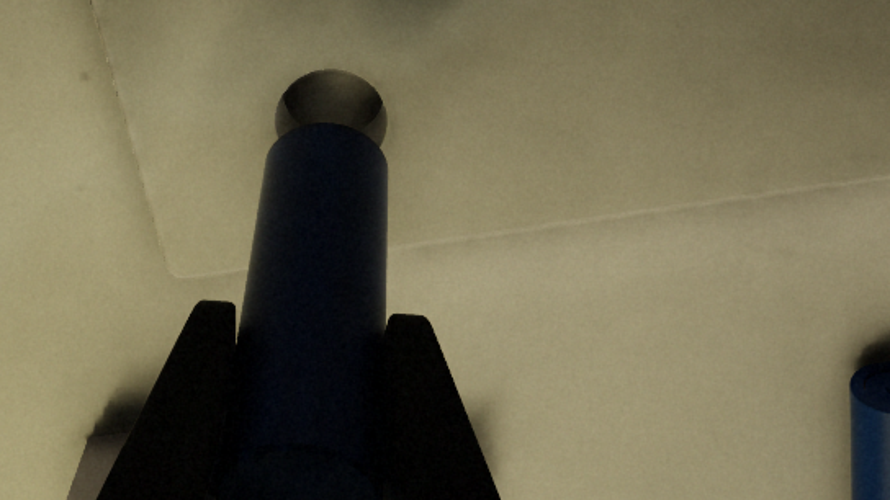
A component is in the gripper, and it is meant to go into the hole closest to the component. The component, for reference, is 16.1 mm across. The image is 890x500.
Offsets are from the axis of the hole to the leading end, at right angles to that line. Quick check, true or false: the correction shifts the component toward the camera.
False
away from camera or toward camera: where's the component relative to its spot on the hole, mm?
toward camera, 3 mm
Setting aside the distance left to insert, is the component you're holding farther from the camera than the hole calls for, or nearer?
Nearer
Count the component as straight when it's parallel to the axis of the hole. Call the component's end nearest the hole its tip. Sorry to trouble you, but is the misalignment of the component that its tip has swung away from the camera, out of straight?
No
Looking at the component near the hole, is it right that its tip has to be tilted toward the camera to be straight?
No
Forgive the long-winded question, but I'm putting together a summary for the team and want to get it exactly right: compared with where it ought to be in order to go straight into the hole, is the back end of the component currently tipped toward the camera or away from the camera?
Away
